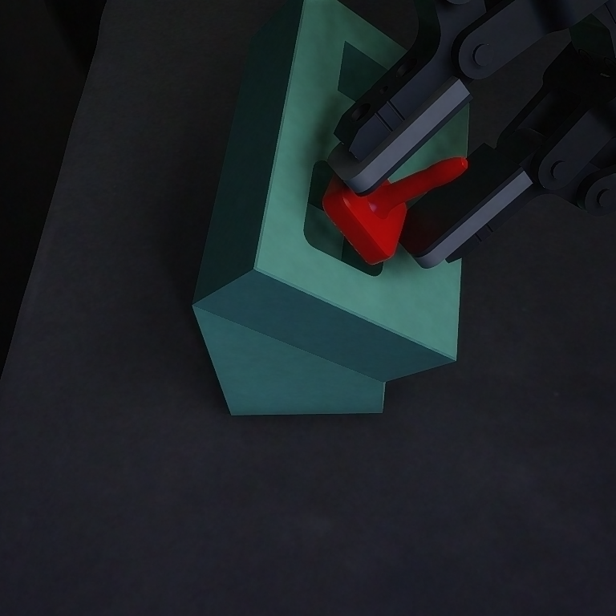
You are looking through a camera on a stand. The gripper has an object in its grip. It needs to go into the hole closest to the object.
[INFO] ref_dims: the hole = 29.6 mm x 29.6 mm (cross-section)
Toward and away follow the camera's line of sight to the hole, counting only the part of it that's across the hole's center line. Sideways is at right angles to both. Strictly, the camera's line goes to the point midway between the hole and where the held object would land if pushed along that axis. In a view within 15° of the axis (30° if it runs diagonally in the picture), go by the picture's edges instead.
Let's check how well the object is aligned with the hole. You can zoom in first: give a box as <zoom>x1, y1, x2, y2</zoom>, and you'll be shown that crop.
<zoom>230, 100, 470, 340</zoom>
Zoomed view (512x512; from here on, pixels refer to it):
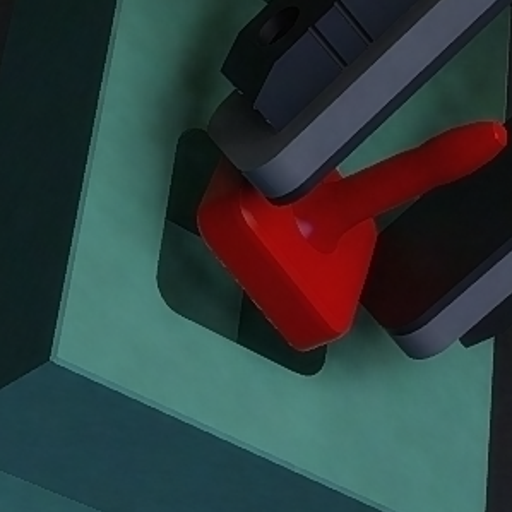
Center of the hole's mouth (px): (252, 251)
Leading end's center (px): (268, 238)
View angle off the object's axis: 58 deg
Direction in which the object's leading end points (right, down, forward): [-0.74, 0.27, 0.61]
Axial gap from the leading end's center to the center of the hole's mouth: 4.4 mm
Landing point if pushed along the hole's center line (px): (248, 249)
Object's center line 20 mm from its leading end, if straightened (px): (370, 179)

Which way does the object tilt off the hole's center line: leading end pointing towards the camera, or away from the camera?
Towards

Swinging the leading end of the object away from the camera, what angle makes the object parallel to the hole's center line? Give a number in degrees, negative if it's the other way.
+11

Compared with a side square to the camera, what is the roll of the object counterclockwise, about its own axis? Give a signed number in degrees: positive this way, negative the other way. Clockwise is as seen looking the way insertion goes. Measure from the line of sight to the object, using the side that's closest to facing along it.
+27

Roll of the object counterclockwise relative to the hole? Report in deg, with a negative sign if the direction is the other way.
-19

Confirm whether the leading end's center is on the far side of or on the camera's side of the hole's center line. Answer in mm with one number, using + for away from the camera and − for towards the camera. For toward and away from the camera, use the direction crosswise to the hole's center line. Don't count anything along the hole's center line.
-0.5

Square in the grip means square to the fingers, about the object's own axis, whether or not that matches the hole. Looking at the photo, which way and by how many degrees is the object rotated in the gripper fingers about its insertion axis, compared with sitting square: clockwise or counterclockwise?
clockwise, 7°

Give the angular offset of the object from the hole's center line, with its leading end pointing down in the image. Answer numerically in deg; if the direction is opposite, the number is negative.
-5

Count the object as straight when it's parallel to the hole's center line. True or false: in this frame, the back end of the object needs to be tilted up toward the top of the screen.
True
